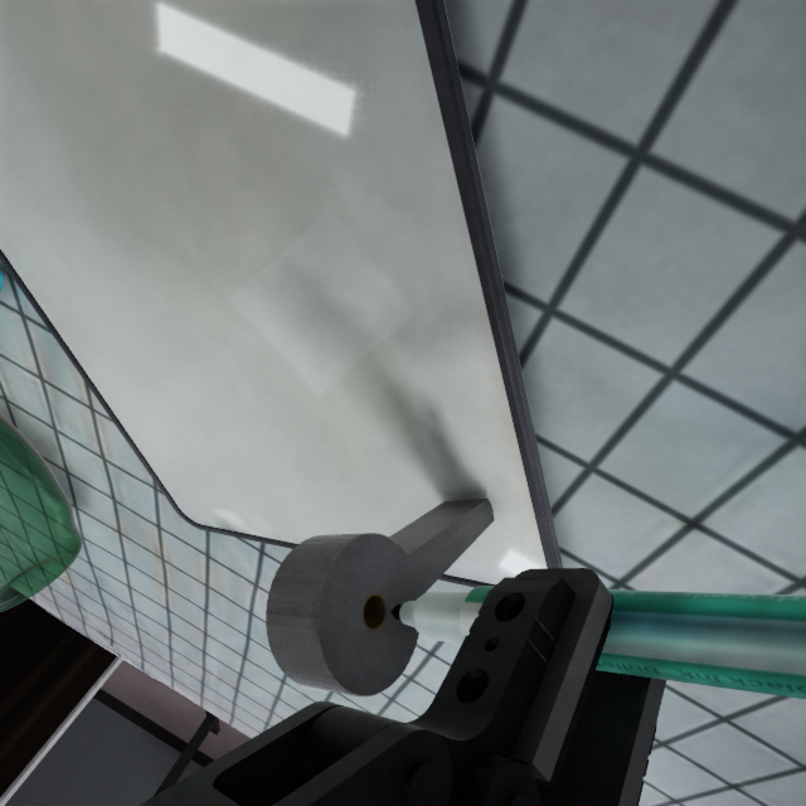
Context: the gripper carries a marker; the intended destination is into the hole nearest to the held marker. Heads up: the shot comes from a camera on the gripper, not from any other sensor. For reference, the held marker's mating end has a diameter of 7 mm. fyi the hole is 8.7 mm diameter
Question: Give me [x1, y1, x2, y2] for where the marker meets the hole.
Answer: [340, 550, 490, 700]
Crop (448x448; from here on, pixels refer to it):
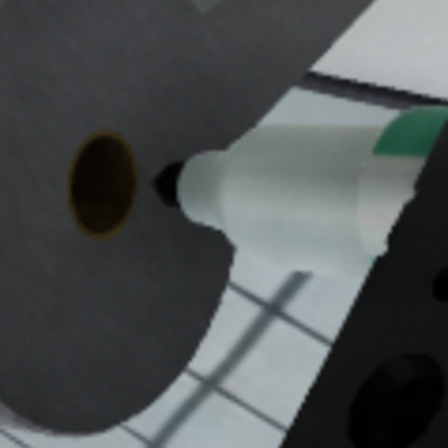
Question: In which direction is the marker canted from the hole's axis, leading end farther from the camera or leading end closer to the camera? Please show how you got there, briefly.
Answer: If it were straight, the marker would be seen about 49° from end-on
It's seen about 38° from end-on
Its tail end leans 49 - 38 = 11° closer to the camera, so its leading end points farther from the camera
Answer: farther
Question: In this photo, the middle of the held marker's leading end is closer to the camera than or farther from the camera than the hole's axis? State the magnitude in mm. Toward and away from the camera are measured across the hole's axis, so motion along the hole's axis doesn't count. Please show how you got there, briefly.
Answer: Leading end at (157, 184), hole at (103, 184)
Gap along the axis ≈ 1.8 mm
Pushed straight in, it lands at (142, 183)
Its miss has a component of 39.0 px farther from the camera
Scale that way ≈ 7.07 px/mm
Offset = 39.0 / 7.07 = 5.5 mm
Answer: 5.5 mm farther
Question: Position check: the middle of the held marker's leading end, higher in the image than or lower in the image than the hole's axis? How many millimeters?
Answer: 0.4 mm higher
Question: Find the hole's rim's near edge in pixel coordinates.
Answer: (71, 181)
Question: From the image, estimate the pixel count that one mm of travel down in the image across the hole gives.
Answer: 11.4
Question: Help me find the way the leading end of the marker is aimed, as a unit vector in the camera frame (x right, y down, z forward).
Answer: [-0.63, 0.21, 0.75]
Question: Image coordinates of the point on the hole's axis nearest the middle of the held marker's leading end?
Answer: (118, 185)
